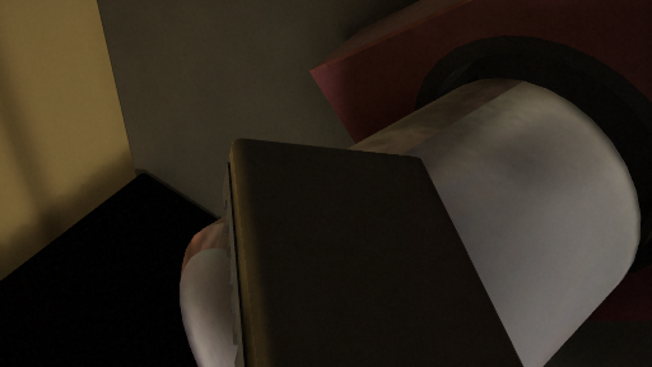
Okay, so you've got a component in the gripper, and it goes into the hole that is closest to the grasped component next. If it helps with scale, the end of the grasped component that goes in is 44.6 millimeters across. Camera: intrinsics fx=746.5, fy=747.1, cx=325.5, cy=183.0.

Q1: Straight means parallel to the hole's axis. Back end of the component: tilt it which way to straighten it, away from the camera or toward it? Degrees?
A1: Away from the camera, 6°
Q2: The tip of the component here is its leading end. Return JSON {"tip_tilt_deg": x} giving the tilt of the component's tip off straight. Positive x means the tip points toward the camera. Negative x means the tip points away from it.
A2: {"tip_tilt_deg": -6}
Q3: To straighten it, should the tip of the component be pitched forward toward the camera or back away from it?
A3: The tip should be pitched forward toward the camera.
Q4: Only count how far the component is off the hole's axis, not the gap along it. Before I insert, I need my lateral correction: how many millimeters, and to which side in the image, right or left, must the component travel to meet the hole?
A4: 0.8 mm, left
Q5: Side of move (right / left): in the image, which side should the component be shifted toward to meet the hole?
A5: Left
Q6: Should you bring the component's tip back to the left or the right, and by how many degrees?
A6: The left, 9°
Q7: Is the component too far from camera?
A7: Yes
